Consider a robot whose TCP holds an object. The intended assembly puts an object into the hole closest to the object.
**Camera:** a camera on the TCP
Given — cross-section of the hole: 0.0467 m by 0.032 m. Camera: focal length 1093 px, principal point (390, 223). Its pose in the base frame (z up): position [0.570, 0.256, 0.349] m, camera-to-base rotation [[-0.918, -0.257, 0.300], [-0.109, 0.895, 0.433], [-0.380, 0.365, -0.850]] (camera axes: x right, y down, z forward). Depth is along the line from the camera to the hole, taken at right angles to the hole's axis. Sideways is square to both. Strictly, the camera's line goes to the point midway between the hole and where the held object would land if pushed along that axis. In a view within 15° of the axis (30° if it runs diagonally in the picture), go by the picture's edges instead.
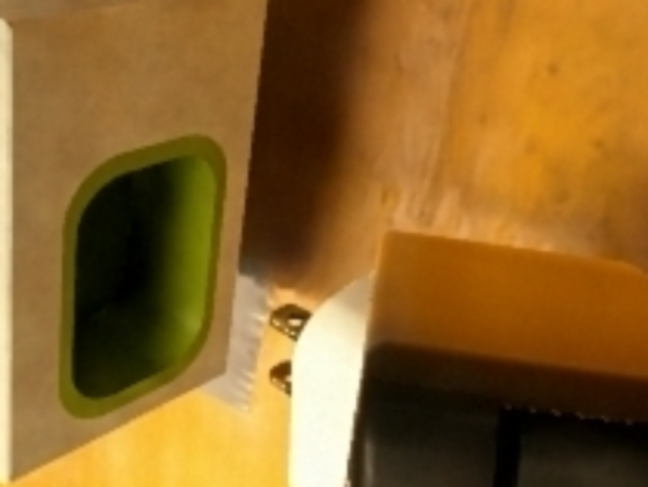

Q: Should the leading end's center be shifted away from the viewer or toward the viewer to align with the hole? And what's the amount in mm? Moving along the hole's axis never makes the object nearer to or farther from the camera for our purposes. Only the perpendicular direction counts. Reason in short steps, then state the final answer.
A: Leading end at (276, 339), hole at (145, 279)
Gap along the axis ≈ 28.5 mm
Pushed straight in, it lands at (166, 272)
Its miss has a component of 14.1 px away from the viewer
Scale that way ≈ 3.41 px/mm
Offset = 14.1 / 3.41 = 4.1 mm
So: Toward, 4.1 mm
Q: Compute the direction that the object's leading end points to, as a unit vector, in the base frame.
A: [0.96, -0.05, -0.28]
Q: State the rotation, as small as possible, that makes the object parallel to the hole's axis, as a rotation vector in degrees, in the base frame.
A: [0, 0, 0]
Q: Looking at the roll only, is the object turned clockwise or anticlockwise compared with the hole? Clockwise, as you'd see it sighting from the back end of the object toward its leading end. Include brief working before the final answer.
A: Across its leading end, its midline runs from (264, 347) to (288, 332)
Matched to the hole, that would run from (264, 346) to (288, 334)
So it's rolled about 8° anticlockwise
So: Anticlockwise
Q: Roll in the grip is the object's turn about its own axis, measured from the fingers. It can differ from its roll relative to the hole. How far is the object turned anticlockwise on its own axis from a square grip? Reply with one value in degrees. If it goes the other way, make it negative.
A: 9
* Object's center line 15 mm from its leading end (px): (340, 379)
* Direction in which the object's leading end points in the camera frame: [-0.77, -0.39, 0.50]
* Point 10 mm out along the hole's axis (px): (182, 302)
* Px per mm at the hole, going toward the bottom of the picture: 5.5
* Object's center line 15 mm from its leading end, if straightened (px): (341, 379)
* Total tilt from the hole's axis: 0°
